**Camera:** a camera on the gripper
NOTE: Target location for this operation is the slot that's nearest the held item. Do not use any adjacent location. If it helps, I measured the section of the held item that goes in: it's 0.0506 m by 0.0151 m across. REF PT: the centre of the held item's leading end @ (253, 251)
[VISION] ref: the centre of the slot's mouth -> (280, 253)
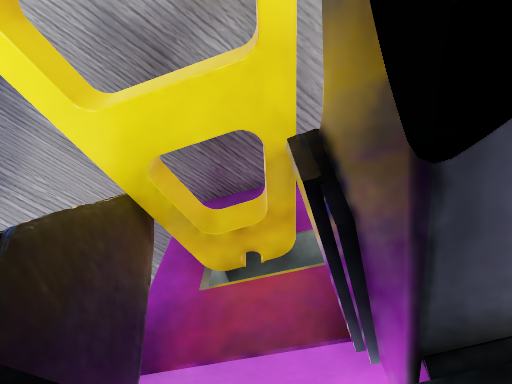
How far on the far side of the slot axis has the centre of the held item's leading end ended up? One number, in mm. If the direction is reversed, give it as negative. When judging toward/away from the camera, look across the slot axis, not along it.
6.5
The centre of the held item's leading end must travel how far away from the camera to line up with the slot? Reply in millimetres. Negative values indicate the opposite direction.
-6.5
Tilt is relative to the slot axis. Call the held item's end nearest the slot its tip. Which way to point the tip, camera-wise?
Toward the camera.
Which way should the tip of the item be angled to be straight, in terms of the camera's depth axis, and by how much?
Toward the camera, 4°
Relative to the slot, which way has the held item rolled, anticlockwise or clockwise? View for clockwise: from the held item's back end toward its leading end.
anticlockwise
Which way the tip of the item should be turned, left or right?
It should be turned to the left.
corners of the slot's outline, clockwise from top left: (215, 252), (349, 222), (359, 255), (208, 286)
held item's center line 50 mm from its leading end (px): (202, 139)
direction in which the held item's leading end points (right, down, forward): [0.32, 0.79, 0.53]
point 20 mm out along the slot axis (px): (264, 210)
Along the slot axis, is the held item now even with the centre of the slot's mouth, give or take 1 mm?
yes
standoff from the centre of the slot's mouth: 0.8 mm
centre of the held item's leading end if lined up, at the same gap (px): (279, 252)
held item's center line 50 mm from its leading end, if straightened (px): (205, 133)
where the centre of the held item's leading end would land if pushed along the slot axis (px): (254, 252)
